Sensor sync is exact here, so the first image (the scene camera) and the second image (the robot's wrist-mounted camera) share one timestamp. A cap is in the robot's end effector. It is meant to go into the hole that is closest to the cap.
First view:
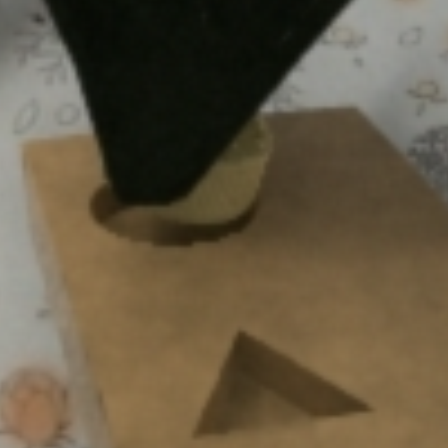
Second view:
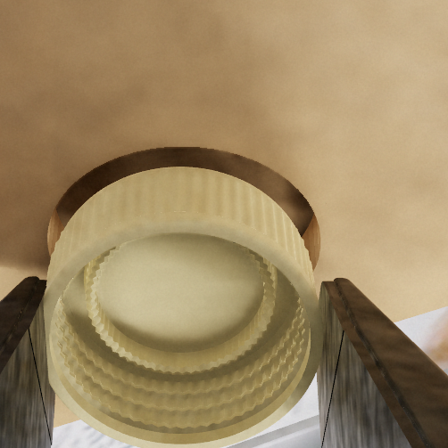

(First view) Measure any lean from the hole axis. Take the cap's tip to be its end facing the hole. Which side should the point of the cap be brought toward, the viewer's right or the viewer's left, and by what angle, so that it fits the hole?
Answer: The viewer's right, 14.5°
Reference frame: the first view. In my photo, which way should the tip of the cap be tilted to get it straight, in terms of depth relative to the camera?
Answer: Toward the camera
